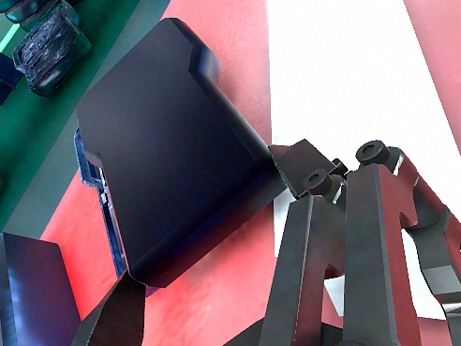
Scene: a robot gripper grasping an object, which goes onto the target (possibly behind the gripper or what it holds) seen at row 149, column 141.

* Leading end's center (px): [172, 136]
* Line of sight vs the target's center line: 50°
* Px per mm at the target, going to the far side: 1.0
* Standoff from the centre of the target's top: 0.2 cm
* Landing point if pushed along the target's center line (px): [173, 137]
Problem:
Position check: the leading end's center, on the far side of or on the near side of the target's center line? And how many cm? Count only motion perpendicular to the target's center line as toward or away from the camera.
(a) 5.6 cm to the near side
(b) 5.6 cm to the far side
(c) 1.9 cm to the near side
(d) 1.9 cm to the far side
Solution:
c
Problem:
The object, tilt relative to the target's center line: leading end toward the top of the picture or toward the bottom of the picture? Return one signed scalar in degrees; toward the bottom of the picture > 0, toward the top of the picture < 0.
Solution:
0
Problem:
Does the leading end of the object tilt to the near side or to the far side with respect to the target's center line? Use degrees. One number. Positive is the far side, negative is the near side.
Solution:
-1
